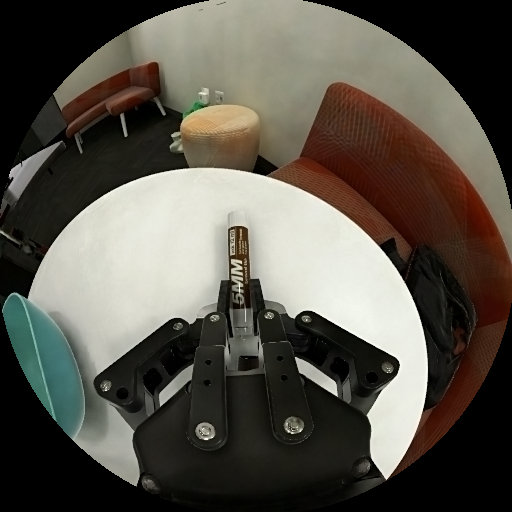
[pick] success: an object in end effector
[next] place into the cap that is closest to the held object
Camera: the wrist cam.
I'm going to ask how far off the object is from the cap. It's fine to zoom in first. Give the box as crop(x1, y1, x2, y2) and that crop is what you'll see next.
crop(190, 260, 300, 370)
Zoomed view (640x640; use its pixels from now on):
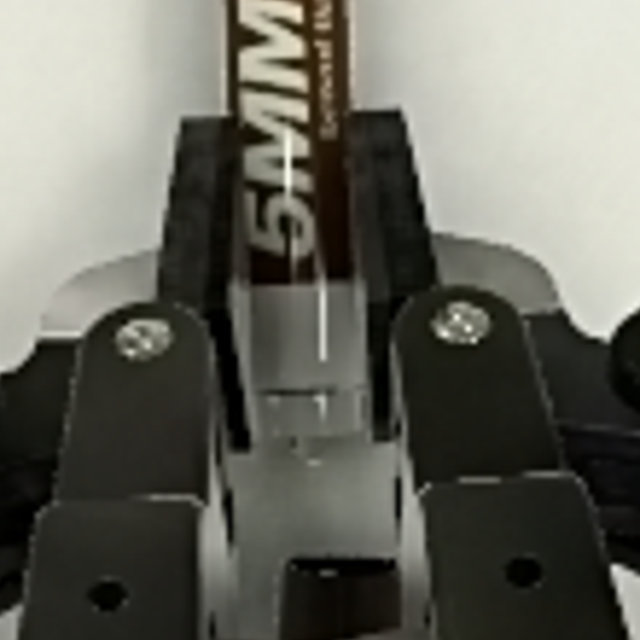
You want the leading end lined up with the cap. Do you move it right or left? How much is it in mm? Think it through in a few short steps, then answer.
Leading end at [311, 462], cap at [343, 564]
Gap along the axis ≈ 13.7 mm
Pushed straight in, it lands at [307, 566]
Its miss has a component of 35.2 px left
Scale that way ≈ 8.0 px/mm
Offset = 35.2 / 8.0 = 4.4 mm
Final answer: Right, 4.4 mm
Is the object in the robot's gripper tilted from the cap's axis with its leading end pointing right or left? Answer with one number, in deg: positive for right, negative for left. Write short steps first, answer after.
Leading end at [311, 462]
50 mm back along its center line: [288, 77]
If it were straight, that would be at [327, 83]
The difference has a component of 38.5 px left
At about 7.52 px/mm, that's 38.5 / 7.52 = 5.1 mm
Its tail end leans asin(5.1 / 50) = 6° that way, so its leading end points right
Final answer: 6
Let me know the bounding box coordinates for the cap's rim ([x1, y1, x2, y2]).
[286, 555, 400, 574]
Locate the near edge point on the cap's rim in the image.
[343, 574]
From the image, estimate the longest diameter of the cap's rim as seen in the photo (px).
114 px
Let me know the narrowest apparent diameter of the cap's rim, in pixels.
18 px
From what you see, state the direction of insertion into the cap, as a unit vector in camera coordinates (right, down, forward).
[-0.03, 0.92, -0.39]
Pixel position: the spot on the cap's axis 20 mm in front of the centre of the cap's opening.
[347, 414]
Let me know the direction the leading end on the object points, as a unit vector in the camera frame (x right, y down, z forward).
[0.07, 0.94, -0.33]
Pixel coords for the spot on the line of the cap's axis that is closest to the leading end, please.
[346, 462]
